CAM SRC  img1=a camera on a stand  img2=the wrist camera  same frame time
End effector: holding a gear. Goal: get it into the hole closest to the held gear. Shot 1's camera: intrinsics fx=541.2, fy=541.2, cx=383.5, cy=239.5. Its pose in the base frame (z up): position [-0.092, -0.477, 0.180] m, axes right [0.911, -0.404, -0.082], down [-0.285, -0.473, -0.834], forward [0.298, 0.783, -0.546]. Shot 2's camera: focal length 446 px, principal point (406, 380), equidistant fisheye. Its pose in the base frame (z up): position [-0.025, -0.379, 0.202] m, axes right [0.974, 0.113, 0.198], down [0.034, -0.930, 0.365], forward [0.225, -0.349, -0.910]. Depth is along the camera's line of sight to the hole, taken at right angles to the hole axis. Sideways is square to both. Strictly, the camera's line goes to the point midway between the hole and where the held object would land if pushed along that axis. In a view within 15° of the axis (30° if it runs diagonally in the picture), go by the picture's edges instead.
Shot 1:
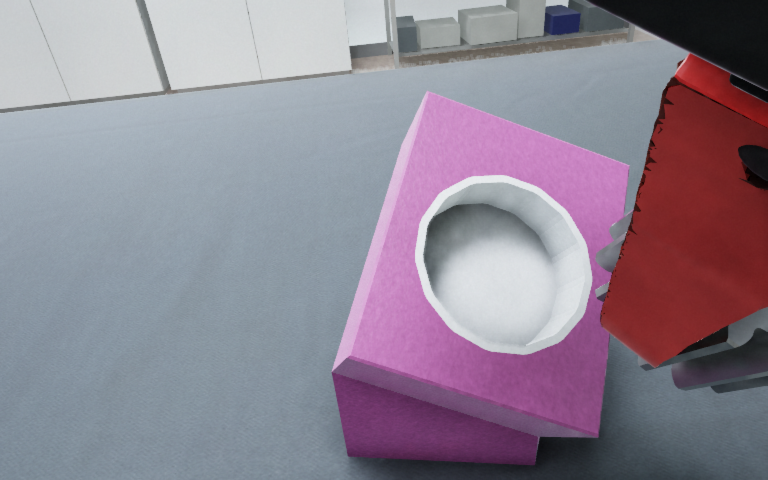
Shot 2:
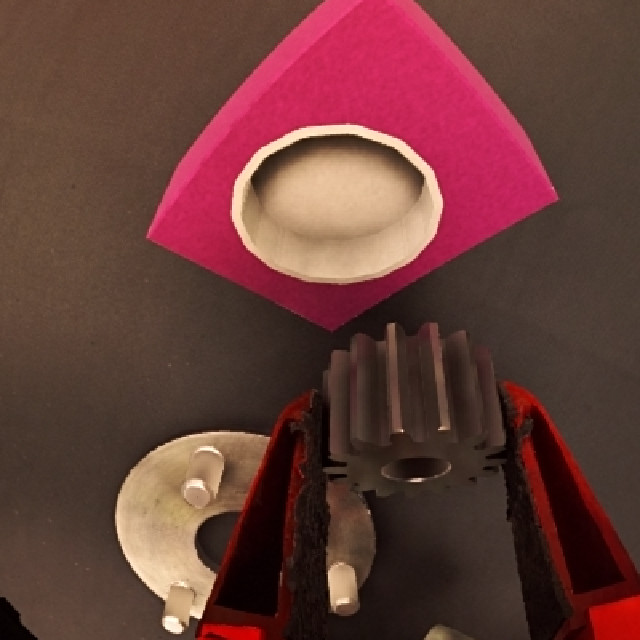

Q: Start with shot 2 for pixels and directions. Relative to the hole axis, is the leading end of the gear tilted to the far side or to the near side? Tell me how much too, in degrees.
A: 3.8° to the far side

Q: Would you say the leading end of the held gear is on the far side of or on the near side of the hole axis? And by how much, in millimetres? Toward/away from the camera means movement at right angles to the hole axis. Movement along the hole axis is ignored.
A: 27.6 mm to the far side

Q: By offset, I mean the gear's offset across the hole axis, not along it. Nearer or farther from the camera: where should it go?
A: nearer

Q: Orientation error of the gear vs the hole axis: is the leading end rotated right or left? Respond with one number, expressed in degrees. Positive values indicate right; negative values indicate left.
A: 1.0

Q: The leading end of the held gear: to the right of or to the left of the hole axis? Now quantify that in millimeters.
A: 15.8 mm right

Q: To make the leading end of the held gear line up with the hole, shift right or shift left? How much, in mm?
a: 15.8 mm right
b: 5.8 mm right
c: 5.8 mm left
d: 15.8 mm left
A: d

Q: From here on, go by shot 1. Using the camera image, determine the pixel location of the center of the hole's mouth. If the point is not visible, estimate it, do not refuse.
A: (506, 259)

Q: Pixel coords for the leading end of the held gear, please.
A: (684, 294)

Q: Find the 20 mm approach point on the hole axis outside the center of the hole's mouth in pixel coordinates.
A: (540, 234)

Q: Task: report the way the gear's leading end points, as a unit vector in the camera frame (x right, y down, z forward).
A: [-0.15, 0.37, 0.92]

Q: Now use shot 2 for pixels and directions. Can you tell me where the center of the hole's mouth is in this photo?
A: (336, 215)

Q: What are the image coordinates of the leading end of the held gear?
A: (408, 374)

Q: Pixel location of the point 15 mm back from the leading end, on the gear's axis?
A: (412, 428)

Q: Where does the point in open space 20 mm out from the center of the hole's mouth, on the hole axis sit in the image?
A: (334, 278)

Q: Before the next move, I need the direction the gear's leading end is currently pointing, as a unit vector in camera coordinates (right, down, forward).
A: [-0.06, -0.85, 0.53]

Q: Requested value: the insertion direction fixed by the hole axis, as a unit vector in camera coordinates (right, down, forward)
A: [-0.08, -0.88, 0.47]

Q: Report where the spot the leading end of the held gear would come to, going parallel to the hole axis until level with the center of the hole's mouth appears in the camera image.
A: (400, 286)

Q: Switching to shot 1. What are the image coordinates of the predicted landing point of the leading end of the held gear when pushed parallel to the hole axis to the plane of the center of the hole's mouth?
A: (608, 319)

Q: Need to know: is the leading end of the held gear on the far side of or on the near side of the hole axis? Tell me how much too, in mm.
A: 18.7 mm to the far side

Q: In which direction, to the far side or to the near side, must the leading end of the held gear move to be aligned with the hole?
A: near side

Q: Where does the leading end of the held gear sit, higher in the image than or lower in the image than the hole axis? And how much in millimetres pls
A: 25.8 mm lower

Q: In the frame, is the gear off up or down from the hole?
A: down
